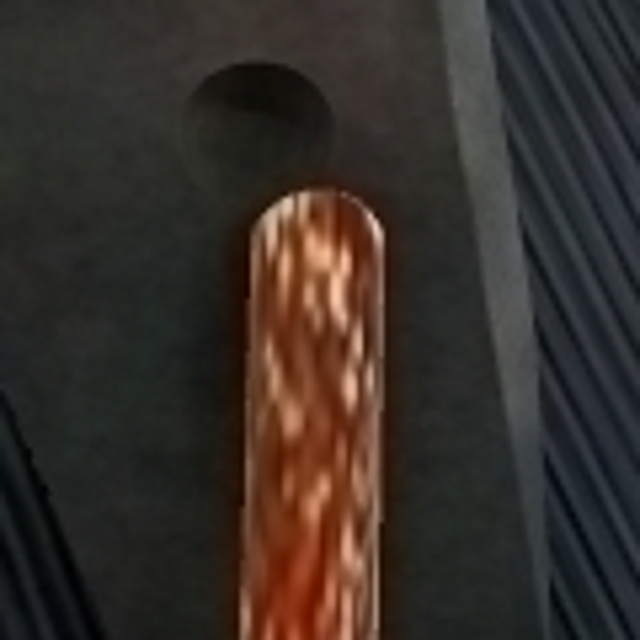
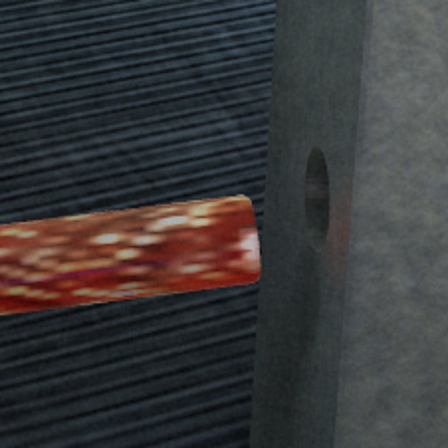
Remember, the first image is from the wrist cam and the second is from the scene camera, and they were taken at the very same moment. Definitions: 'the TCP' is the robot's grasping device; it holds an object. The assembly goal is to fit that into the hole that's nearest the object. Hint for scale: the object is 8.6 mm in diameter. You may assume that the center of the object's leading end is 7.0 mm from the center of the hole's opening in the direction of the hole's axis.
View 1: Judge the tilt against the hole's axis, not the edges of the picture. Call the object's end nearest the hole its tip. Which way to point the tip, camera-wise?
Away from the camera.
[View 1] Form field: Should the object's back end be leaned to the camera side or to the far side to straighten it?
The back end should be leaned 8.0° to the camera side.
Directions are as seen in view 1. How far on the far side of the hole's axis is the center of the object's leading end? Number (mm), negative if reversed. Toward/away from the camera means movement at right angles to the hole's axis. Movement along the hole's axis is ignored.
2
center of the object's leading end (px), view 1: [317, 237]
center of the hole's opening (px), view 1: [255, 135]
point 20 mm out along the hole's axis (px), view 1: [254, 368]
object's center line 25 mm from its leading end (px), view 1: [310, 576]
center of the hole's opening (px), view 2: [316, 198]
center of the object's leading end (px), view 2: [253, 238]
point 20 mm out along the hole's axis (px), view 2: [116, 202]
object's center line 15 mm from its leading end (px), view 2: [99, 257]
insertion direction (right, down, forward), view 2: [0.98, -0.01, 0.19]
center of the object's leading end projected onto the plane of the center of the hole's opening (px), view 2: [323, 237]
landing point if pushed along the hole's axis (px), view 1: [316, 158]
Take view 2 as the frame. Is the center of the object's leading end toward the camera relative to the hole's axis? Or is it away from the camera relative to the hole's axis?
toward
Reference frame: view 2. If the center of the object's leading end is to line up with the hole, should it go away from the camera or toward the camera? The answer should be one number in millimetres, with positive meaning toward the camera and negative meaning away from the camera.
-2
